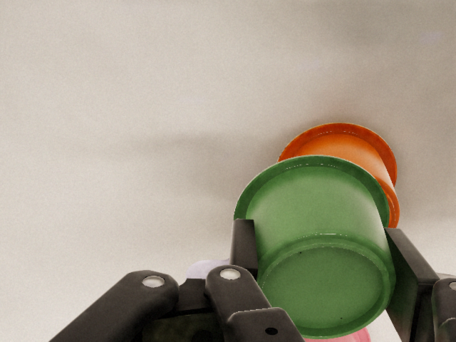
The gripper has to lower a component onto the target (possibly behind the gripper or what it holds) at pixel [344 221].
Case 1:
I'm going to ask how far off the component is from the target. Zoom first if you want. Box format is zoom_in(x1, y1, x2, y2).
zoom_in(196, 82, 456, 342)
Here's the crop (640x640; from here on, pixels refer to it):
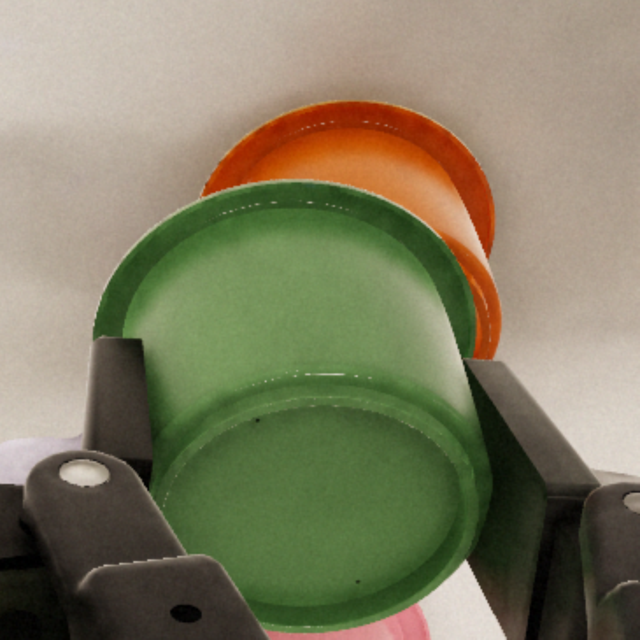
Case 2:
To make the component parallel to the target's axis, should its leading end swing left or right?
Right
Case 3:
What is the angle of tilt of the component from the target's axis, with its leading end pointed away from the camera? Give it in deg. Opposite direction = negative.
-1
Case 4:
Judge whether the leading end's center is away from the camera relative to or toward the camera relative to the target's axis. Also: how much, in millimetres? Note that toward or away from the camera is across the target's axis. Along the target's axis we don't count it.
Toward, 7 mm
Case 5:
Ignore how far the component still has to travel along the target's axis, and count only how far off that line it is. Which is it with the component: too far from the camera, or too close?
Too close to the camera, 7 mm.
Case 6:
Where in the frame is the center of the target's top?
(365, 344)
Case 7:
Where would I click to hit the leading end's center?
(280, 339)
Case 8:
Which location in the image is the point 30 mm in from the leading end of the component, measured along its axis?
(306, 483)
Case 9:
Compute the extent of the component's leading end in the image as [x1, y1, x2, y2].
[92, 174, 471, 479]
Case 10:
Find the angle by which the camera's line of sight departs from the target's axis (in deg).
37°
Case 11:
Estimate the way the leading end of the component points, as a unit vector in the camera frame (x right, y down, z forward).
[0.03, -0.52, 0.85]
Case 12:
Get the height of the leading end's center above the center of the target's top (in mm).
5 mm
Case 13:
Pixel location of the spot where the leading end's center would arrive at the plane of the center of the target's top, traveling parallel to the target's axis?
(278, 318)
